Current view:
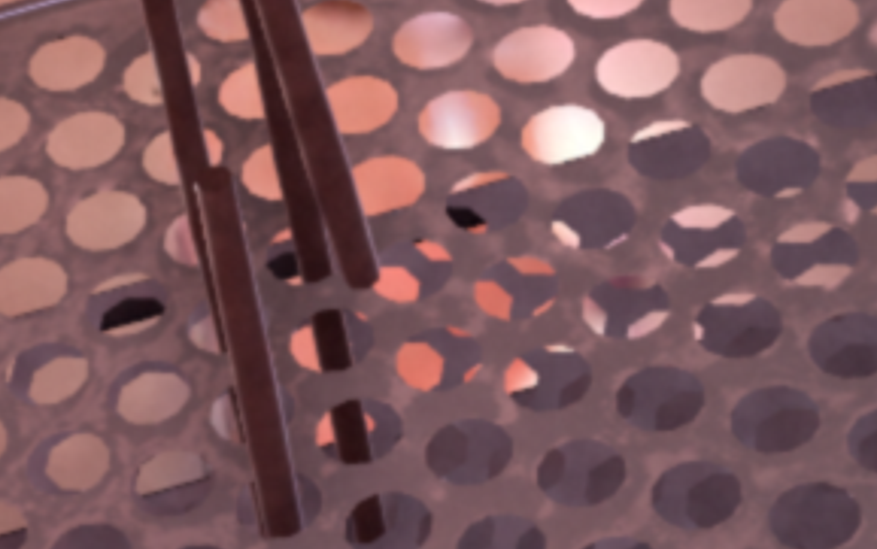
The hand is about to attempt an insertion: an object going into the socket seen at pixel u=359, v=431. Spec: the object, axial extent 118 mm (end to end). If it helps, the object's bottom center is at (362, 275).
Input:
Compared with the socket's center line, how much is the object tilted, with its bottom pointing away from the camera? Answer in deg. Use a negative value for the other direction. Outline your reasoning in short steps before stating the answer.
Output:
If it were straight, the object would be seen about 43° from end-on
It's seen about 40° from end-on
Its upper end leans 43 - 40 = 3° toward the camera, so its bottom points away from the camera
So: 3
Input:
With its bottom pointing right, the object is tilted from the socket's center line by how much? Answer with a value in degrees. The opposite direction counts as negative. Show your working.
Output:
Bottom at (362, 275)
30 mm back along its center line: (292, 47)
If it were straight, that would be at (315, 27)
The difference has a component of 26.5 px left
At about 12.41 px/mm, that's 26.5 / 12.41 = 2.1 mm
Its upper end leans asin(2.1 / 30) = 4° that way, so its bottom points right
So: 4
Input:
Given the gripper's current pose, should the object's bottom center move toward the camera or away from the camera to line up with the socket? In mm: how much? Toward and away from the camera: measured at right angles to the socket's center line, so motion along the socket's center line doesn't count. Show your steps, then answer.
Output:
Bottom at (362, 275), socket at (359, 431)
Gap along the axis ≈ 24.3 mm
Pushed straight in, it lands at (395, 451)
Its miss has a component of 26.5 px toward the camera
Scale that way ≈ 8.2 px/mm
Offset = 26.5 / 8.2 = 3.2 mm
So: Away, 3.2 mm
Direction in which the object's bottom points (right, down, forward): [0.28, 0.55, 0.79]
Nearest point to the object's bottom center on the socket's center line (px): (324, 255)
